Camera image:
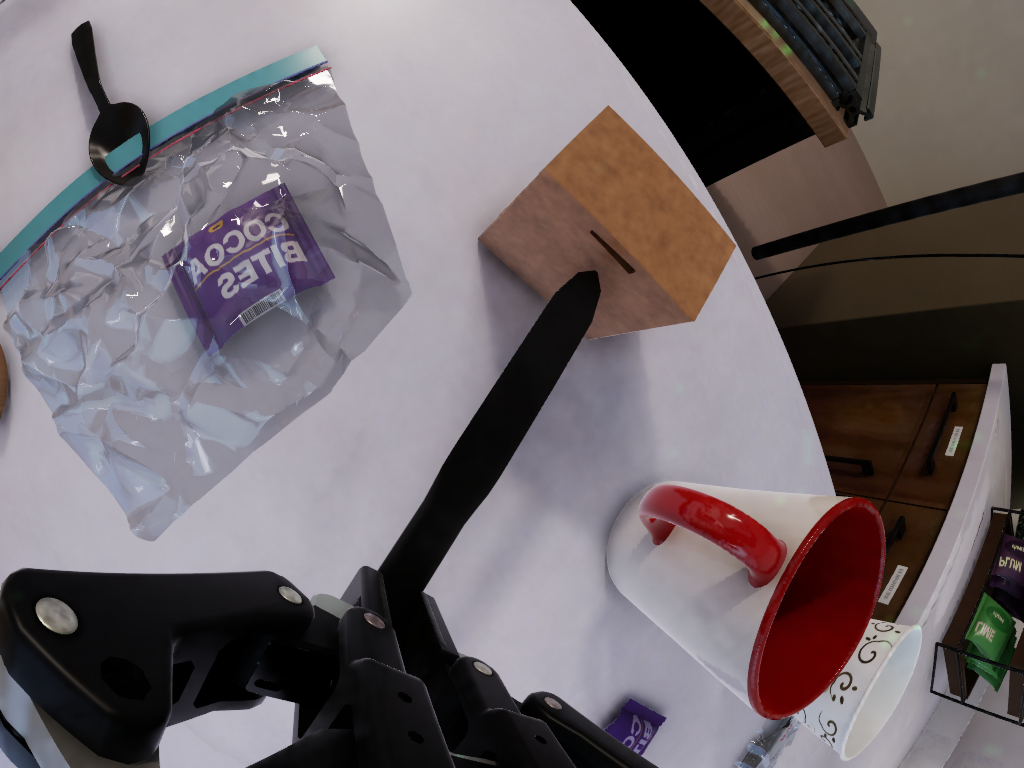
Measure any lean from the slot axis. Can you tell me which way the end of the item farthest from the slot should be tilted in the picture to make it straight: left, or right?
Left
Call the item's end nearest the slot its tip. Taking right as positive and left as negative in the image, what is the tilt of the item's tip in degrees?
-4°
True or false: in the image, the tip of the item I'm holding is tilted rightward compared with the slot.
False
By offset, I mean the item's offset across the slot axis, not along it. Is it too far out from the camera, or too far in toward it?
Too far out from the camera, 10.2 mm.
